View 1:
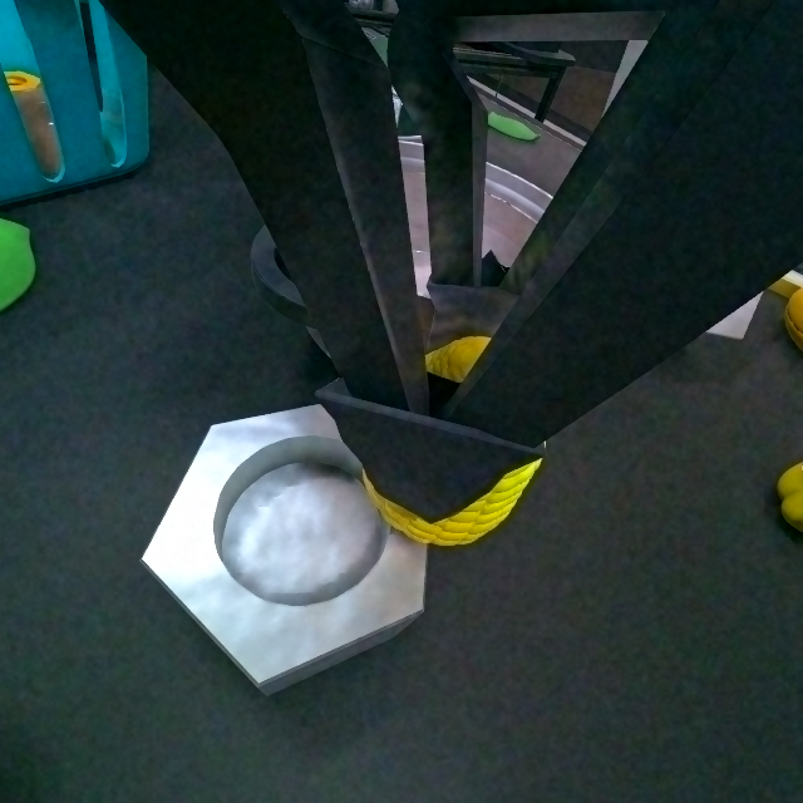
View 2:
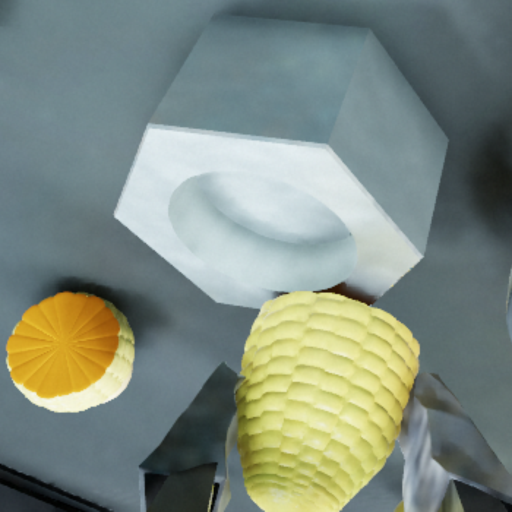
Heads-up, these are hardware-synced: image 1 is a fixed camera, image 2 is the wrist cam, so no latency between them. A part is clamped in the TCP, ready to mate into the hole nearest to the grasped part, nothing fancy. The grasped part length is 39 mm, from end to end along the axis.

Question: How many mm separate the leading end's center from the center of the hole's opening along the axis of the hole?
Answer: 4 mm
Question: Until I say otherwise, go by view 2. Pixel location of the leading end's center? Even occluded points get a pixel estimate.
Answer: (338, 336)
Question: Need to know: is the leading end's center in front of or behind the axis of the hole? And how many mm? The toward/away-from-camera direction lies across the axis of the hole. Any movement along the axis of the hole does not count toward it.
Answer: behind, 22 mm
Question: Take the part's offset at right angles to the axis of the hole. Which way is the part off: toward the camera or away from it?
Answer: Away from the camera, 22 mm.
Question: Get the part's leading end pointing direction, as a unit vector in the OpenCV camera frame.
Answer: [0.19, -0.75, 0.64]
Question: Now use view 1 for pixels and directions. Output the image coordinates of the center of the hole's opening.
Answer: (307, 509)
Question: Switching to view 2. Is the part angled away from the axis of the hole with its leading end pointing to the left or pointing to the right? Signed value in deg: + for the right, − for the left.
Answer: 0
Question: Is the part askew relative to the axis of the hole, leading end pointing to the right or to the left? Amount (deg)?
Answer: 0°
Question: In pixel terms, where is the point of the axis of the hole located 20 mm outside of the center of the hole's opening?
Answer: (228, 322)
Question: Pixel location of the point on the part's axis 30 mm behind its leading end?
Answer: (302, 470)
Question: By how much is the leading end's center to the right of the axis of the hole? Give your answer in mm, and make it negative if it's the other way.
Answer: 22
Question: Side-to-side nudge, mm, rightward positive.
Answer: -22 mm
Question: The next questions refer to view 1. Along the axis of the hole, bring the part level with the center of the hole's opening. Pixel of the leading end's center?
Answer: (432, 478)
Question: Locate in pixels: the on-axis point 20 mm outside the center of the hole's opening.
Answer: (310, 465)
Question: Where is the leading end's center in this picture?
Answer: (436, 471)
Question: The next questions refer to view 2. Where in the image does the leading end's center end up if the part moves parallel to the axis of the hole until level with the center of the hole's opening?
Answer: (343, 321)
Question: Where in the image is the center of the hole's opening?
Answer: (262, 237)
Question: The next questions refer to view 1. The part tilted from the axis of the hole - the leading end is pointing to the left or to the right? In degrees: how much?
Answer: 0°
